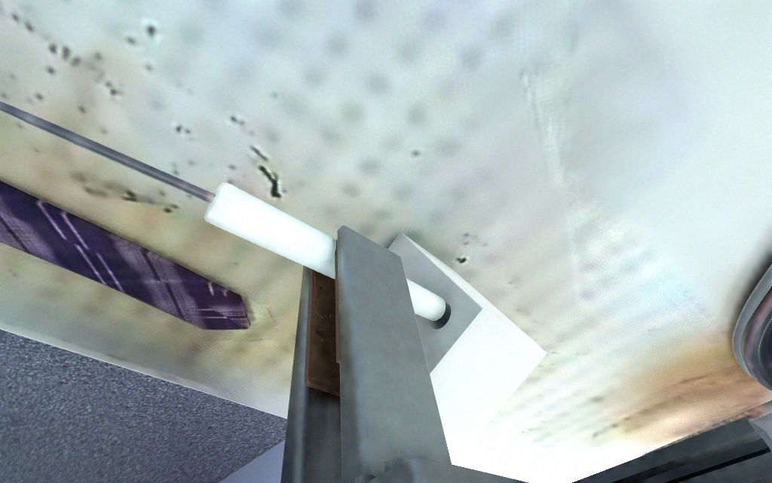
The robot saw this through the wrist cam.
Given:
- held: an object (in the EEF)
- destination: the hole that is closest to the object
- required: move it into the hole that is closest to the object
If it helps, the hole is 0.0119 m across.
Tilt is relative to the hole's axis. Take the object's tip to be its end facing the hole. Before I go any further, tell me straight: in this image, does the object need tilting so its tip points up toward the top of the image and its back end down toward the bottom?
No
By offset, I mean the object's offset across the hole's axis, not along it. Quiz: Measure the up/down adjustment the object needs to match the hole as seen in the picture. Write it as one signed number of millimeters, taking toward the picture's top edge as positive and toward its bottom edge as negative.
-1.7 mm
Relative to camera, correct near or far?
Near
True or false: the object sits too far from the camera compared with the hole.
True
